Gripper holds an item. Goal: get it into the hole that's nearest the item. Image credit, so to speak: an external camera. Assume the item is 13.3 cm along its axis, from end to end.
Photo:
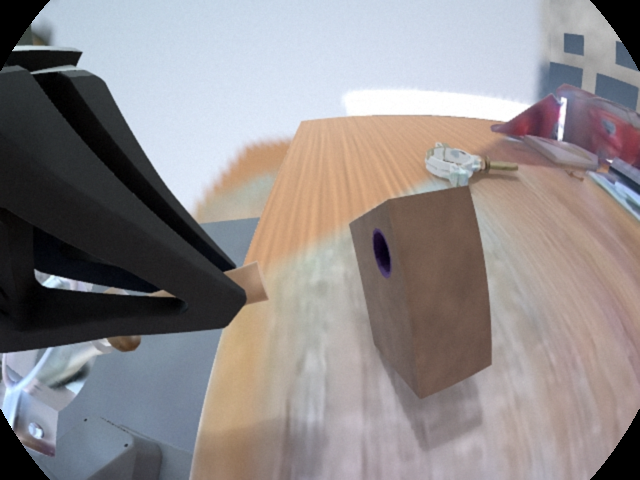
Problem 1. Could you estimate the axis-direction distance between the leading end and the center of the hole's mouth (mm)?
37

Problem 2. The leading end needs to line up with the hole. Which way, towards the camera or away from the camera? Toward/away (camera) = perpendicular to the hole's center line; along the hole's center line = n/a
away

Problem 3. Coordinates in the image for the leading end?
(263, 280)

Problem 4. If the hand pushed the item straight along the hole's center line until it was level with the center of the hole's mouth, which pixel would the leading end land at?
(387, 252)

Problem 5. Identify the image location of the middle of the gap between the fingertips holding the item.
(232, 296)

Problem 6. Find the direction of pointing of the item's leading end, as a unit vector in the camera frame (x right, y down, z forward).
[0.94, -0.29, 0.17]

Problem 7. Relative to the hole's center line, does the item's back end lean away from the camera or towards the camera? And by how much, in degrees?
4 degrees towards

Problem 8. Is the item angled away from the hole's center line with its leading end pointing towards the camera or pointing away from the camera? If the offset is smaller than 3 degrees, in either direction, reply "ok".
away

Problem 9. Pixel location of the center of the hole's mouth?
(381, 253)

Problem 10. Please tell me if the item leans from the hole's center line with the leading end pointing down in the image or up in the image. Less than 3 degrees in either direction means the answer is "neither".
up

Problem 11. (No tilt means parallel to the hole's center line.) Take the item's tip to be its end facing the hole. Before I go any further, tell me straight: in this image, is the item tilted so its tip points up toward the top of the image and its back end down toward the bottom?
Yes
